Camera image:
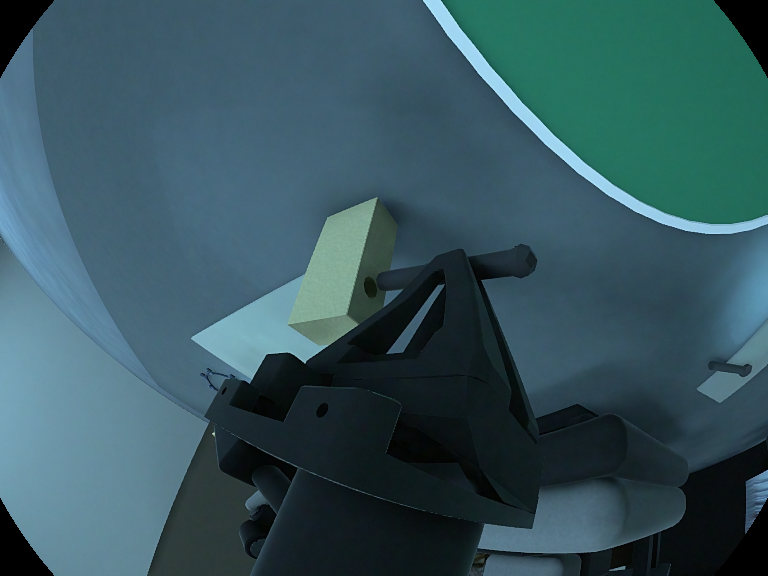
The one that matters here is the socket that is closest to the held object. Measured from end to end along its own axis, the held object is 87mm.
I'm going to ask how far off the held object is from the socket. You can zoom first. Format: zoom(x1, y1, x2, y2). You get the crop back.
zoom(330, 240, 430, 340)
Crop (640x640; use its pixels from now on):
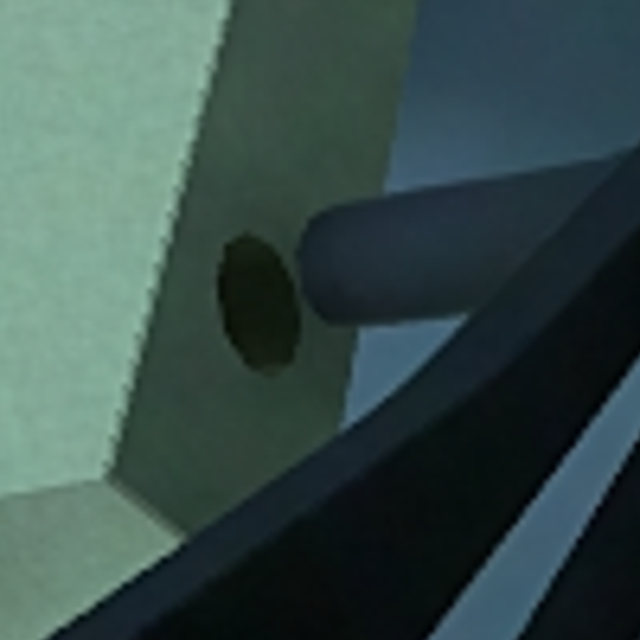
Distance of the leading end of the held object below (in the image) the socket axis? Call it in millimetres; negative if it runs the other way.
-1.6
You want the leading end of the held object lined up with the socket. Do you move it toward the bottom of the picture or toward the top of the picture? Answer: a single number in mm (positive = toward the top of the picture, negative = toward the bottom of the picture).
-1.6
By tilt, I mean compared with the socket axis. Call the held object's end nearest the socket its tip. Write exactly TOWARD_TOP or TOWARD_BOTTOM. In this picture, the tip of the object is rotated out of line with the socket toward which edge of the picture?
TOWARD_TOP
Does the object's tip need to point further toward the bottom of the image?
Yes
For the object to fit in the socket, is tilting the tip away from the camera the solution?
No
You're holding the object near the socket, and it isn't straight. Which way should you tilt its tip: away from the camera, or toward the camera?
toward
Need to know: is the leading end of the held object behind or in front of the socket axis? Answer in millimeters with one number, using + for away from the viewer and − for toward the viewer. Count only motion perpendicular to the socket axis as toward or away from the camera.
2.0
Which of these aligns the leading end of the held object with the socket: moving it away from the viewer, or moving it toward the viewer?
toward
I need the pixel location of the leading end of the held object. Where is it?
[343, 266]
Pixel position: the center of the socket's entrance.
[259, 304]
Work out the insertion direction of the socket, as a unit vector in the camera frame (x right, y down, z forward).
[-0.84, 0.19, 0.50]
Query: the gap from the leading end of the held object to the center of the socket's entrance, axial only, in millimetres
8.0 mm
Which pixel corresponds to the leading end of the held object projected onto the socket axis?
[336, 287]
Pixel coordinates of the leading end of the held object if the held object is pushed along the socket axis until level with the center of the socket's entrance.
[267, 284]
